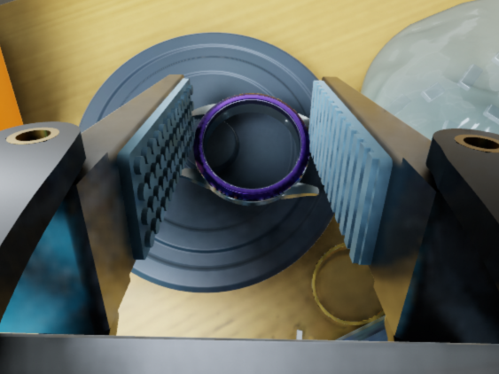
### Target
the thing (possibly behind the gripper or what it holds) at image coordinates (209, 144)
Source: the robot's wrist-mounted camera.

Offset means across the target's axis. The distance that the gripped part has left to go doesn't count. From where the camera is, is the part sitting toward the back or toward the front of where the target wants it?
front
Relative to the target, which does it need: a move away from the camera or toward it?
away
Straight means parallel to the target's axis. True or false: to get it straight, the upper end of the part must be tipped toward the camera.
True
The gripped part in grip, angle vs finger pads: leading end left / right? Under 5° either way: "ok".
ok
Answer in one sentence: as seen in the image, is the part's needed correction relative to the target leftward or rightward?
Its needed correction is leftward.
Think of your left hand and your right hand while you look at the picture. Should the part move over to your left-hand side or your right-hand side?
It should move over to the left-hand side.
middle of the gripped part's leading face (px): (251, 153)
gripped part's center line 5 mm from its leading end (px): (251, 147)
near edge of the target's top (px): (228, 289)
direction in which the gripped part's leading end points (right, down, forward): [0.01, 0.37, 0.93]
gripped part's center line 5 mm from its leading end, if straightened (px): (251, 148)
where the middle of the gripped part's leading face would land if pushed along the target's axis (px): (250, 167)
